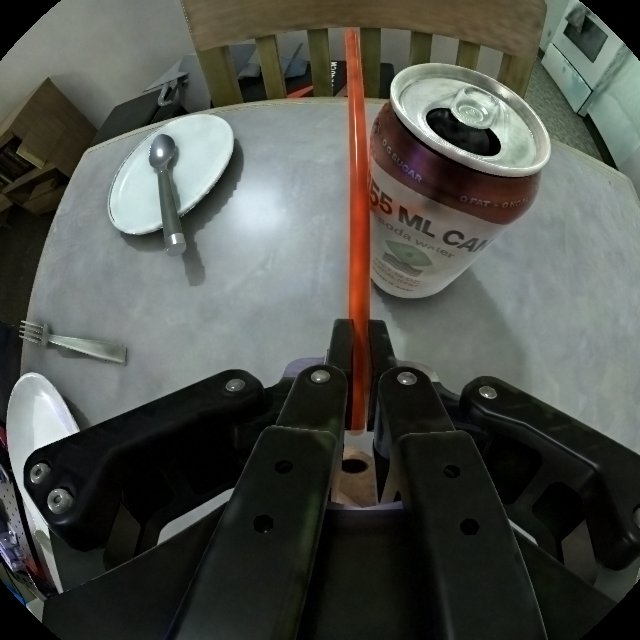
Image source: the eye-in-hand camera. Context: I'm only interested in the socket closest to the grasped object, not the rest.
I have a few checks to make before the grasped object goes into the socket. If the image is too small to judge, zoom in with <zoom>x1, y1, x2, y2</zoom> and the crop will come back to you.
<zoom>280, 380, 430, 530</zoom>
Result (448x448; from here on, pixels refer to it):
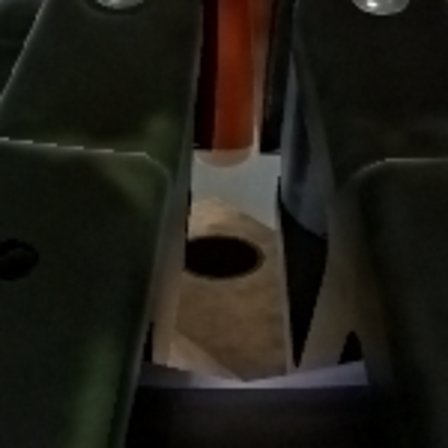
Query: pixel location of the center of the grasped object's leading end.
(222, 158)
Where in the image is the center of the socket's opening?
(218, 256)
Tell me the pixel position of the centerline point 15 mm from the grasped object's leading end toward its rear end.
(228, 50)
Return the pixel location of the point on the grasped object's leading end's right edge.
(252, 159)
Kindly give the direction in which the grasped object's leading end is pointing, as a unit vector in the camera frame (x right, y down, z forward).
[-0.03, 1.00, -0.04]
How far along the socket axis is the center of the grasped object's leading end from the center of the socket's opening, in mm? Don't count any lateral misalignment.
16.7 mm
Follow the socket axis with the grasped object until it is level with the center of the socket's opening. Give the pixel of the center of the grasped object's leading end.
(216, 264)
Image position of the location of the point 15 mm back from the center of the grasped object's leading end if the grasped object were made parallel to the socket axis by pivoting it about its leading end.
(226, 52)
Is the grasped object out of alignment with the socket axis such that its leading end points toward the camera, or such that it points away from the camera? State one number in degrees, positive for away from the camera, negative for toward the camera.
-4
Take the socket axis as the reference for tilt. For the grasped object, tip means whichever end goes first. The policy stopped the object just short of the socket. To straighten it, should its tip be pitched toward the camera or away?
Its tip should be pitched away from the camera.
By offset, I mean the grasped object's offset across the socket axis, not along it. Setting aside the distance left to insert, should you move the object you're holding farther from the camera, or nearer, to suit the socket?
Farther
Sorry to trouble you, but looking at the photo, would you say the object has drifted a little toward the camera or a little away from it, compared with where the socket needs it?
toward
